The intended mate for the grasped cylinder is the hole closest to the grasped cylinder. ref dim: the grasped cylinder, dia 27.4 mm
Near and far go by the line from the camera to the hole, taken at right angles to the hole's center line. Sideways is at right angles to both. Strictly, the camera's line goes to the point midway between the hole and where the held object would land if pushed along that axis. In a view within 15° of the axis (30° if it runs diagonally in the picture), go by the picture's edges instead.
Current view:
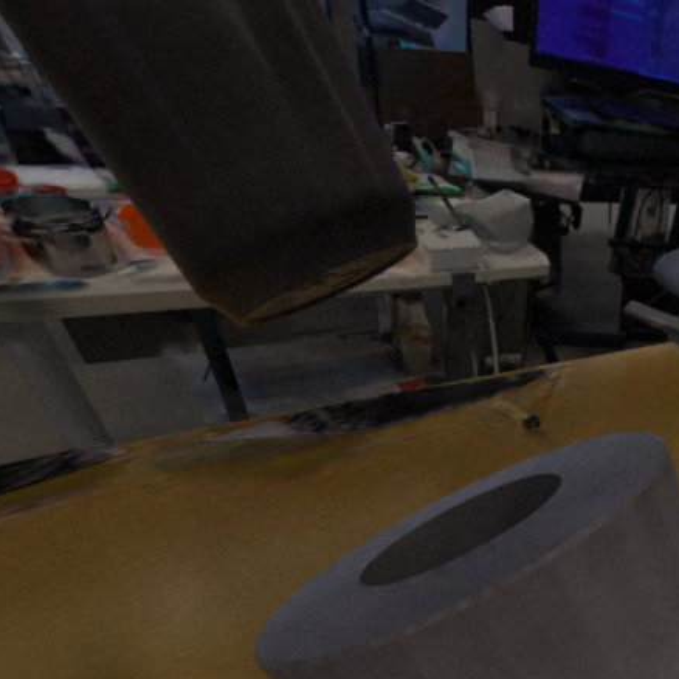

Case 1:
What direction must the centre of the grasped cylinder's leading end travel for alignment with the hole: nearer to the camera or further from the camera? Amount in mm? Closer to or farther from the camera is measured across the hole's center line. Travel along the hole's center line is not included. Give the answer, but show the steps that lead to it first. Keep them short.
Leading end at (331, 286), hole at (461, 524)
Gap along the axis ≈ 32.8 mm
Pushed straight in, it lands at (462, 520)
Its miss has a component of 3.0 px further from the camera
Scale that way ≈ 1.41 px/mm
Offset = 3.0 / 1.41 = 2.1 mm
So: Nearer, 2.1 mm

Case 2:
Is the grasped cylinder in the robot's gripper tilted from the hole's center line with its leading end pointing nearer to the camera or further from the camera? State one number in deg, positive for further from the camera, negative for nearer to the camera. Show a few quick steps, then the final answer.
If it were straight, the grasped cylinder would be seen about 102° from end-on
It's seen about 96° from end-on
Its rear end leans 102 - 96 = 6° nearer to the camera, so its leading end points further from the camera
So: 6

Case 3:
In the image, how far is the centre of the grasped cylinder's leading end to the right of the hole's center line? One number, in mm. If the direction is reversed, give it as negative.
0.5

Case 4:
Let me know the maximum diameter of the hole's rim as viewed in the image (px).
226 px

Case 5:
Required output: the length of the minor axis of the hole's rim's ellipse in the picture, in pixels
48 px

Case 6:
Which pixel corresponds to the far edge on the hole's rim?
(452, 507)

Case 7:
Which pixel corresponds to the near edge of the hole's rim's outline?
(474, 549)

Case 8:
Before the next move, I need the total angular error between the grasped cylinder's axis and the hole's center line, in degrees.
5 deg
